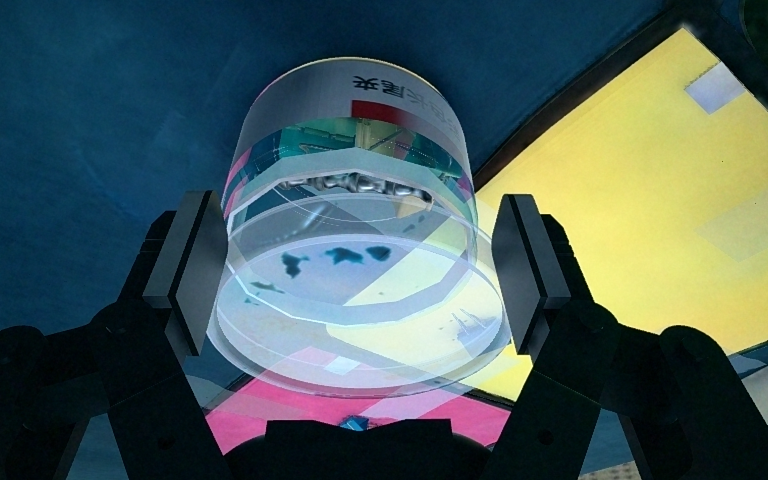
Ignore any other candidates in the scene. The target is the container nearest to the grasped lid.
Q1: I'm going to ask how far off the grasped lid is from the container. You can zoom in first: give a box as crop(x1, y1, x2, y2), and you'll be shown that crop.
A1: crop(150, 0, 600, 450)
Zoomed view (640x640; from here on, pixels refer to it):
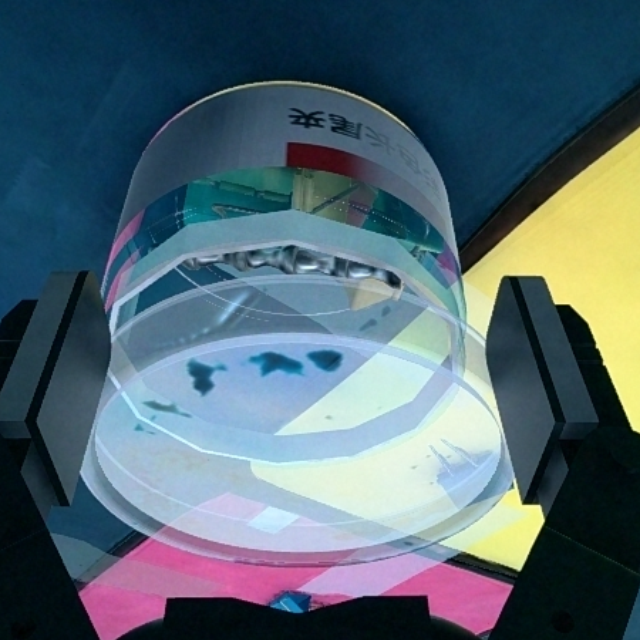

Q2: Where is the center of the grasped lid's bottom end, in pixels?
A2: x=300, y=428

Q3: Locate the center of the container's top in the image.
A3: x=284, y=374

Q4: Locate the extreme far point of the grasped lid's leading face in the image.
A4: x=295, y=525

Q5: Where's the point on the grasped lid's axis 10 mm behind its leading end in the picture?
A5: x=300, y=463

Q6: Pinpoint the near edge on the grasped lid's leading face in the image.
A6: x=309, y=273

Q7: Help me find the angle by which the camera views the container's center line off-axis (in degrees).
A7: 52°

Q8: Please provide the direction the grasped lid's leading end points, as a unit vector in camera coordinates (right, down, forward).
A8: [-0.01, -0.75, 0.66]

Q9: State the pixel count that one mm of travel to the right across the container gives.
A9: 3.7

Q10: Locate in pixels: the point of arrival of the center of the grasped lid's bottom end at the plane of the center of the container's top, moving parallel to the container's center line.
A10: x=302, y=363

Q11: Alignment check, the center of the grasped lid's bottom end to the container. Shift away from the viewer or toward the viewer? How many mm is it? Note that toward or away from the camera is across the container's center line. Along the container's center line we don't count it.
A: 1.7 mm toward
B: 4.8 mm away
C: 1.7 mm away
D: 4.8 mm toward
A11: B

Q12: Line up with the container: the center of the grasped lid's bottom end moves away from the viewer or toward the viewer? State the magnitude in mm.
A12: away, 4.8 mm

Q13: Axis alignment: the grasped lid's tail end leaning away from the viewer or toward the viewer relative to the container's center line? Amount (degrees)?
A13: toward, 1°

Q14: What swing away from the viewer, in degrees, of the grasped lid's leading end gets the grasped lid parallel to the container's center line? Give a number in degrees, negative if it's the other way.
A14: -1

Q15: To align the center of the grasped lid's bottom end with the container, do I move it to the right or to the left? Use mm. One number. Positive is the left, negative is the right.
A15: 4.6

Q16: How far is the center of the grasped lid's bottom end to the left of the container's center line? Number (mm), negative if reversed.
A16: -4.6

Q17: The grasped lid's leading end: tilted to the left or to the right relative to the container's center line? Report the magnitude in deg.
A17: 0°

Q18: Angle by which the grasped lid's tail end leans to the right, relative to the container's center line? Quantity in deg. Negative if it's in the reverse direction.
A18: 0
